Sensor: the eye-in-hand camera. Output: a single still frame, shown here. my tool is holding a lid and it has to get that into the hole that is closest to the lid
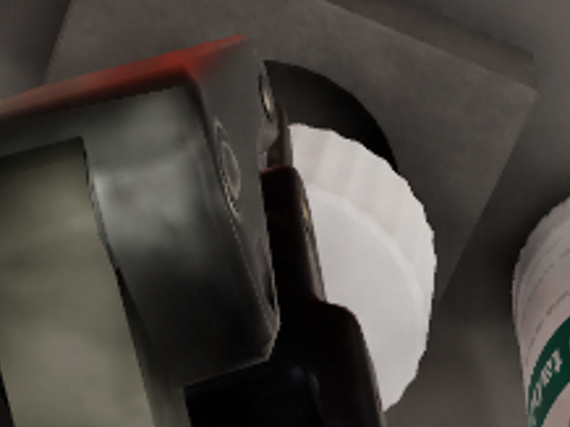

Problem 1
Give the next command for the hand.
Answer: Swing the lid's back end 3° towards the camera, pivoting on its leading end. Shift the lid 0.0091 m left and 0.0033 m towards the camera. Then slide it straight in.
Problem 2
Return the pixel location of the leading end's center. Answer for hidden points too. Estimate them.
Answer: [293, 253]
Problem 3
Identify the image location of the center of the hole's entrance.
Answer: [264, 189]
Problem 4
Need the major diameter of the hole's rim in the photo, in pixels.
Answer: 274 px
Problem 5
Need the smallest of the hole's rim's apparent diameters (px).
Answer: 247 px
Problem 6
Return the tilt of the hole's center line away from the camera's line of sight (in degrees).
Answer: 29°
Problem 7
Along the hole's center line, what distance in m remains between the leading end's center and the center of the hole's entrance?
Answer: 0.0120 m
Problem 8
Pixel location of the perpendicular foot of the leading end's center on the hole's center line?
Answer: [251, 220]
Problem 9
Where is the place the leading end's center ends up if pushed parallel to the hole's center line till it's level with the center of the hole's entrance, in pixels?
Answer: [303, 220]
